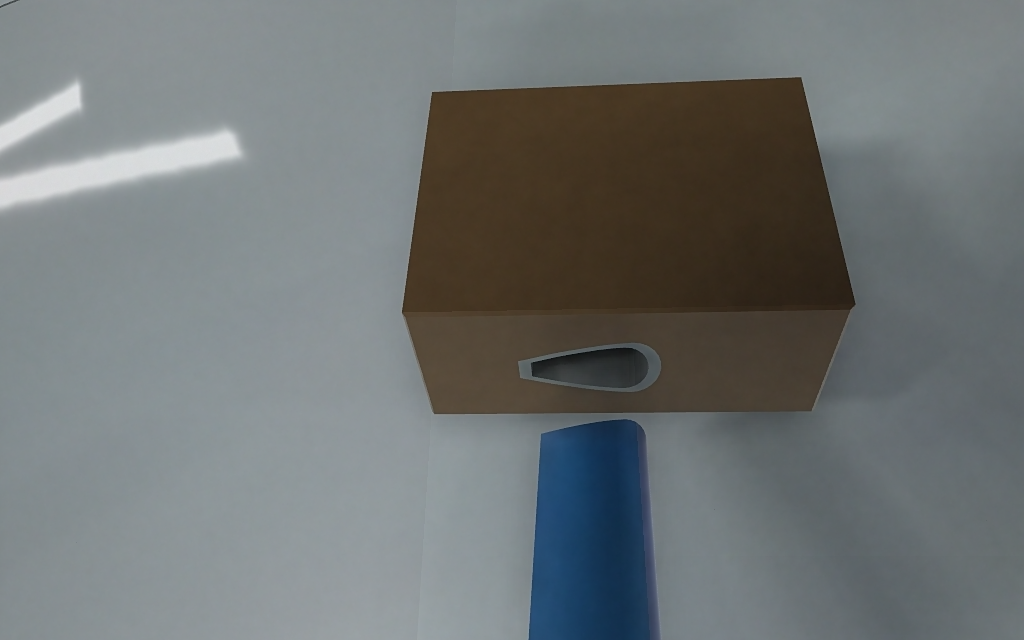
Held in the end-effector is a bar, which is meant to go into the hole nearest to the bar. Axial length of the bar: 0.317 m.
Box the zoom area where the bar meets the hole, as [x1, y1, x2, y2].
[370, 120, 890, 640]
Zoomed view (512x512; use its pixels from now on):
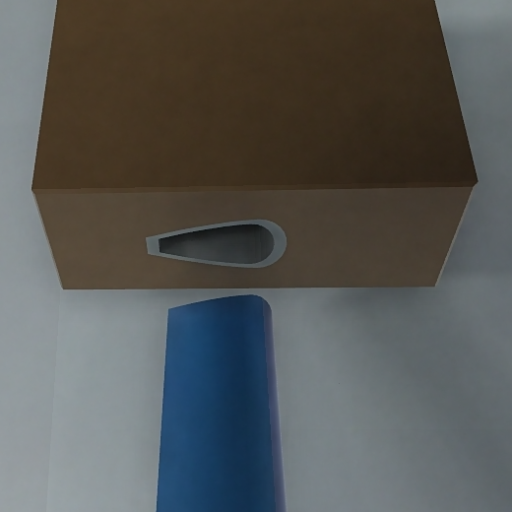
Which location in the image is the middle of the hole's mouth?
[216, 245]
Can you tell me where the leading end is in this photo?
[220, 316]
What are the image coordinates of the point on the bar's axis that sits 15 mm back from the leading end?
[220, 410]
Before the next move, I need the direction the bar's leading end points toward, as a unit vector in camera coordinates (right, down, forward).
[0.07, -0.60, 0.80]
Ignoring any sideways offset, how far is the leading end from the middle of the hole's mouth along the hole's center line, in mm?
9.7 mm
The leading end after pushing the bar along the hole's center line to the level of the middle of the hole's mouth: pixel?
[218, 251]
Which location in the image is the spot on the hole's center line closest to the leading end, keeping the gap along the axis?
[217, 310]
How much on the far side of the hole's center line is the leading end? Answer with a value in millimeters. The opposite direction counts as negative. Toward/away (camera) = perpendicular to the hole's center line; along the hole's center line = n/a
+1.6
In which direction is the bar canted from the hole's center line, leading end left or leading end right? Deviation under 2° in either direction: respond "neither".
neither
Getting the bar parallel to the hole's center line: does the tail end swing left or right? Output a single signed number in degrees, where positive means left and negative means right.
-1
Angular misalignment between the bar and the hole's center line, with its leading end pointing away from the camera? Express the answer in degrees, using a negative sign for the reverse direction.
+17
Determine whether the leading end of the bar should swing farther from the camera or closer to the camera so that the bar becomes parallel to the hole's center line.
Closer
